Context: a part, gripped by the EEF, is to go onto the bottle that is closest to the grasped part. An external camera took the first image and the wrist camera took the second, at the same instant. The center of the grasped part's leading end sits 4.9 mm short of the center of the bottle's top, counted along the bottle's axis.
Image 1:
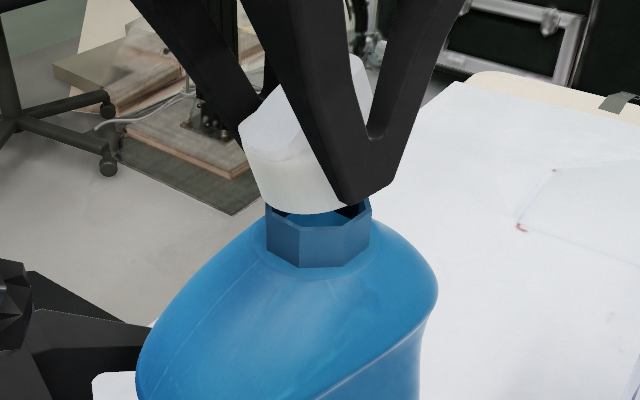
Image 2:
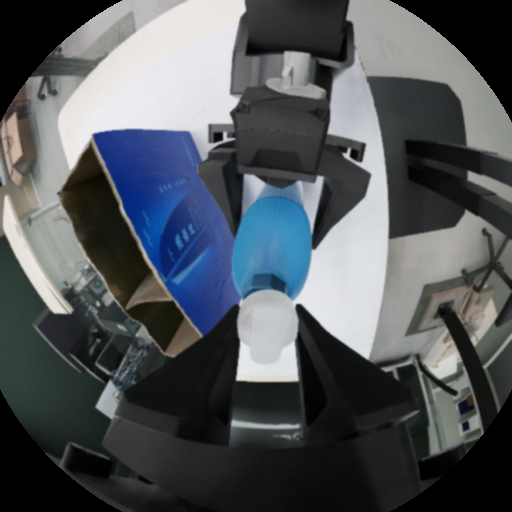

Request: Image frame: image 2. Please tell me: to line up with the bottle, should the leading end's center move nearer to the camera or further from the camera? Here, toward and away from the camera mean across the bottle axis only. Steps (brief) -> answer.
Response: Image 2: leading end at x=267, y=314, bottle at x=263, y=302
Image 1: leading end at x=323, y=171, bottle at x=317, y=199
Let g be the gap along the axis, d the offset away from image 2's camera, and s the offset to the right in image 2
s ≈ 3.0 mm
In image 2 it looks 6.0 mm out along the axis: 0.72 g + 0.69 d - 0.01 s = 6.0
In image 1 it looks 1.1 mm across the axis (right is positive): 0.8 d - 0.59 s = 1.1
Solving: g = 4.9 mm, d = 3.6 mm
Answer: Nearer

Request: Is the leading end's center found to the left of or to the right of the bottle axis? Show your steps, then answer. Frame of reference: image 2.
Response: Leading end at x=267, y=314, bottle at x=263, y=302
Gap along the axis ≈ 4.9 mm
Pushed straight on, it lands at x=268, y=307
Its miss has a component of 5.3 px to the right
Scale that way ≈ 1.75 px/mm
Offset = 5.3 / 1.75 = 3.0 mm
Answer: Right

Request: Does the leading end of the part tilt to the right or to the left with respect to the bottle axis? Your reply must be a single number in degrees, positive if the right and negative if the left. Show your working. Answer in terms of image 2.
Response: Leading end at x=267, y=314
20 mm back along its center line: x=267, y=337
If it were straight, that would be at x=262, y=343
The difference has a component of 4.0 px to the right
At about 2.07 px/mm, that's 4.0 / 2.07 = 1.9 mm
Its tail end leans asin(1.9 / 20) = 5° that way, so its leading end points to the left
Answer: -5

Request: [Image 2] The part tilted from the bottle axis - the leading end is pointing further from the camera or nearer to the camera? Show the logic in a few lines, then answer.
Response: If it were straight, the part would be seen about 49° from end-on
It's seen about 35° from end-on
Its tail end leans 49 - 35 = 14° nearer to the camera, so its leading end points further from the camera
Answer: Further
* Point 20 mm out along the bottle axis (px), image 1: x=320, y=124
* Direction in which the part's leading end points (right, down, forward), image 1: [0.23, 0.77, 0.60]
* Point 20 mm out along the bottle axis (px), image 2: x=258, y=330
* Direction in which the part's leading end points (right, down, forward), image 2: [0.04, -0.31, 0.95]
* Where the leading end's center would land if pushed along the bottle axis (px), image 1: x=322, y=189

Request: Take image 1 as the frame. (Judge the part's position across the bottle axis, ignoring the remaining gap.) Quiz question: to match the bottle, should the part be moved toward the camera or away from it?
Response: Toward it
